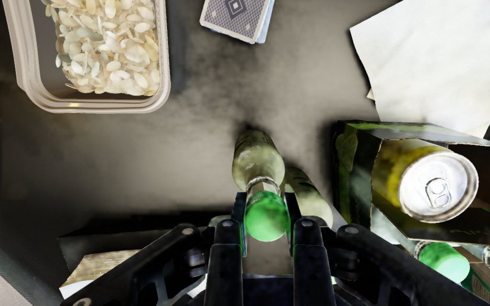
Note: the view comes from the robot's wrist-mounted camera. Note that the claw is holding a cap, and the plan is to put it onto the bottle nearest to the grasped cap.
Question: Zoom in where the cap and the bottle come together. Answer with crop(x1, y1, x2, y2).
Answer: crop(220, 150, 320, 250)
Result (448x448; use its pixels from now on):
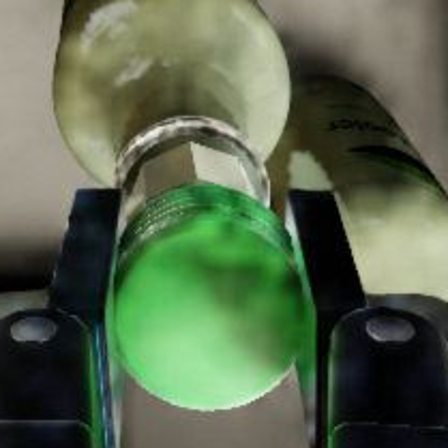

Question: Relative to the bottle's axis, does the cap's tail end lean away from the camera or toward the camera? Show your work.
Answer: Leading end at (205, 270)
10 mm back along its center line: (206, 298)
If it were straight, that would be at (212, 307)
The difference has a component of 9.6 px toward the camera
At about 6.87 px/mm, that's 9.6 / 6.87 = 1.4 mm
Its tail end leans asin(1.4 / 10) = 8° that way, so its leading end points away from the camera
Final answer: toward

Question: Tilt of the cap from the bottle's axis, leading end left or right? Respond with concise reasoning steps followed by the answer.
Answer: Leading end at (205, 270)
10 mm back along its center line: (206, 298)
If it were straight, that would be at (212, 307)
The difference has a component of 4.5 px left
At about 7.65 px/mm, that's 4.5 / 7.65 = 0.6 mm
Its tail end leans asin(0.6 / 10) = 3° that way, so its leading end points right
Final answer: right
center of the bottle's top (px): (200, 243)
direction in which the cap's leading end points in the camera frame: [0.07, -0.14, 0.99]
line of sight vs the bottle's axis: 27°
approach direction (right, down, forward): [-0.01, -0.26, 0.97]
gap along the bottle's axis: 7.1 mm
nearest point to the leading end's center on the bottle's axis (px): (204, 266)
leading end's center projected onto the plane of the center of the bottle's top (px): (201, 247)
